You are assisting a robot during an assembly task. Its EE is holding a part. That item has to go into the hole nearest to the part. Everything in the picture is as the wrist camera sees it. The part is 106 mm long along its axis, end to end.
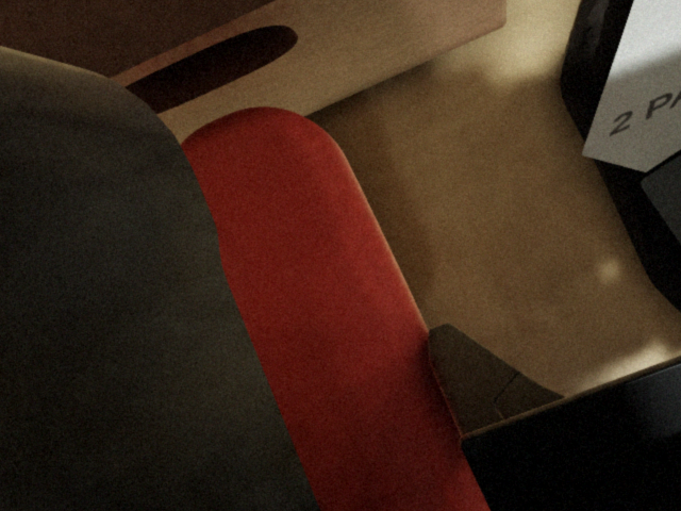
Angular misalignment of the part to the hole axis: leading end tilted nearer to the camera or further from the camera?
further
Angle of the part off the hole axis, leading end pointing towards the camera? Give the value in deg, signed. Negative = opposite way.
-3
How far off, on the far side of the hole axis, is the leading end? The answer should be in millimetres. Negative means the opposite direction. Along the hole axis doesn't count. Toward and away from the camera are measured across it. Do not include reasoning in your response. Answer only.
11.2
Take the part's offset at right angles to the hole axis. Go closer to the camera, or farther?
Closer.
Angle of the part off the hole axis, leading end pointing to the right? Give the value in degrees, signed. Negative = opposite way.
2
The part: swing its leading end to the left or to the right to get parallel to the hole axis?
left
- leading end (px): (229, 120)
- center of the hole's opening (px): (197, 76)
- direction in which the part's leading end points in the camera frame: [-0.36, -0.92, 0.15]
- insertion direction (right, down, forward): [-0.38, -0.92, 0.10]
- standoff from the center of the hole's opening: 6.1 mm
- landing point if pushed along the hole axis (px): (217, 89)
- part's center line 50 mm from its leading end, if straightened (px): (333, 378)
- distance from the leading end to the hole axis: 11.5 mm
